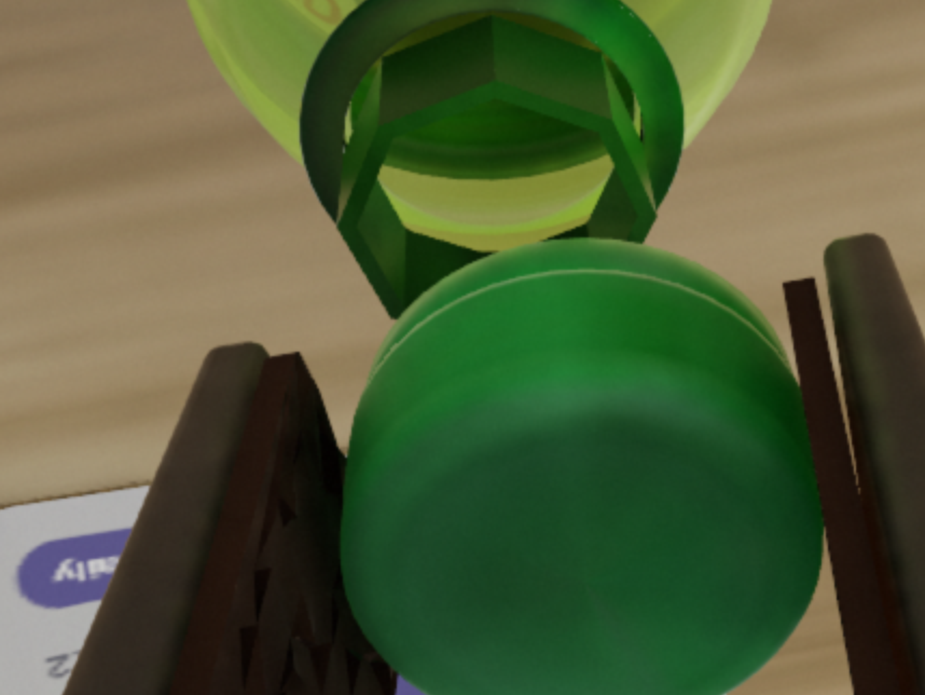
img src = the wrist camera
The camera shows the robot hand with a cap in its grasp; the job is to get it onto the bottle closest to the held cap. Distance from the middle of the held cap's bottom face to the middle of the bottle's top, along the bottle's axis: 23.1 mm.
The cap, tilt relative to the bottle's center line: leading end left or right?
Right

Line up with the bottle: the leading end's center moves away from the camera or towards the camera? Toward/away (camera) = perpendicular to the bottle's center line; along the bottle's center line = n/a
Towards

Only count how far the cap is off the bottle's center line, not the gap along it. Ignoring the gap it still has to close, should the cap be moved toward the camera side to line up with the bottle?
Yes

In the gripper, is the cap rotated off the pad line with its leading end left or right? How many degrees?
1 degree left

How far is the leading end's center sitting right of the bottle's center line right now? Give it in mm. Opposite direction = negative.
4.9

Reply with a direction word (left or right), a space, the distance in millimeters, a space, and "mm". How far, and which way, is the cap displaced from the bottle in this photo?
right 4.9 mm
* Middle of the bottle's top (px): [498, 221]
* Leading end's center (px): [582, 417]
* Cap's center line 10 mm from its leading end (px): [584, 520]
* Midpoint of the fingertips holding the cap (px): [585, 460]
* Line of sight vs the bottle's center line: 33 degrees
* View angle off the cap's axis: 39 degrees
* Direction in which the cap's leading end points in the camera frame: [-0.08, -0.52, 0.85]
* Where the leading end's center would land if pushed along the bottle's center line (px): [562, 231]
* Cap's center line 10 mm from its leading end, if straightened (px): [592, 519]
